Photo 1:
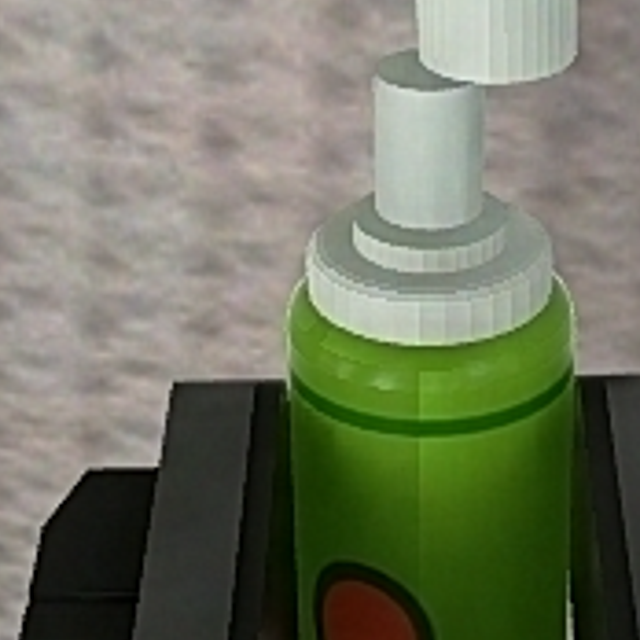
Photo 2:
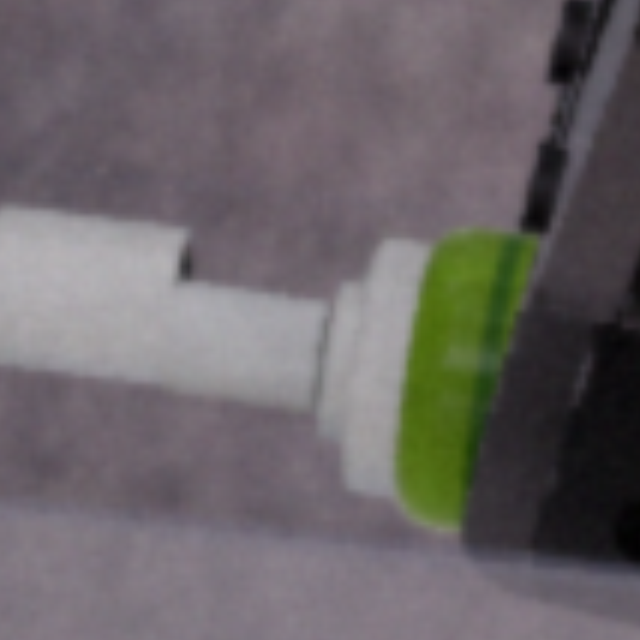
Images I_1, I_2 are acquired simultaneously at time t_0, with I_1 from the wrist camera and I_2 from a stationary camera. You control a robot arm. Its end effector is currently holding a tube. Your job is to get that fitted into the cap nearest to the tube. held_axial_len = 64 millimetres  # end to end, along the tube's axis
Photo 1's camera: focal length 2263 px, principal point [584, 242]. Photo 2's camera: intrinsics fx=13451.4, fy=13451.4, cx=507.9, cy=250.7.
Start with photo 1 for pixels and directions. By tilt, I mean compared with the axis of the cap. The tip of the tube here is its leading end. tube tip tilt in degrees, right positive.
2
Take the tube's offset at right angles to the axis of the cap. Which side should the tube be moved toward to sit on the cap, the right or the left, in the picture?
right
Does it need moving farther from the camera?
Yes.
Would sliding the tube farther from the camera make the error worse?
No
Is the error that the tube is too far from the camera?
No
